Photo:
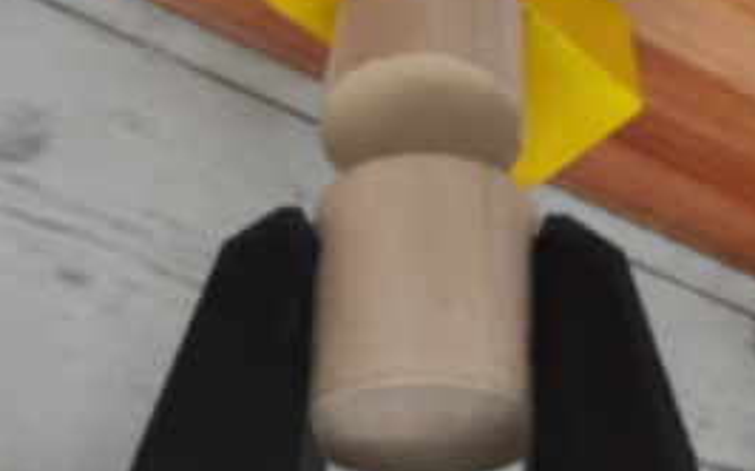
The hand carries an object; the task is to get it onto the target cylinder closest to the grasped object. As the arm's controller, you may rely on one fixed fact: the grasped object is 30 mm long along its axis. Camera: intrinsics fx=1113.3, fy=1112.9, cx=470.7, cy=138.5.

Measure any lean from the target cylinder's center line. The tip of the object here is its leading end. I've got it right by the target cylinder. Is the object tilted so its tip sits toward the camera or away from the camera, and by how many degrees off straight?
Tip toward the camera, 11°
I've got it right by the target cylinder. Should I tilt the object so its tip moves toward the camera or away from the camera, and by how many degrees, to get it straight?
Tip away from the camera, 11°
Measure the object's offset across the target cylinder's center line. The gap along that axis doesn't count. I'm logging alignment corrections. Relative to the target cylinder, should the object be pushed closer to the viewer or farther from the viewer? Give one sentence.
It should be pushed closer to the viewer.
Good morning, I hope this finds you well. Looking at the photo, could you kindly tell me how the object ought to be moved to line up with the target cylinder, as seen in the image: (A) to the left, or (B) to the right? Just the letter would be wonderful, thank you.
A
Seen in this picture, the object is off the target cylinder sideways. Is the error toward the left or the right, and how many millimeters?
Toward the right, 1.3 mm
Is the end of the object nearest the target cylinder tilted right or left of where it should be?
left
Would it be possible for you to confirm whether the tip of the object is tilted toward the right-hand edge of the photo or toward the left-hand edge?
It is tilted toward the left-hand edge.
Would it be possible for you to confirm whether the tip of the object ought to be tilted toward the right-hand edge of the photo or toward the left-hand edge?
It ought to be tilted toward the right-hand edge.
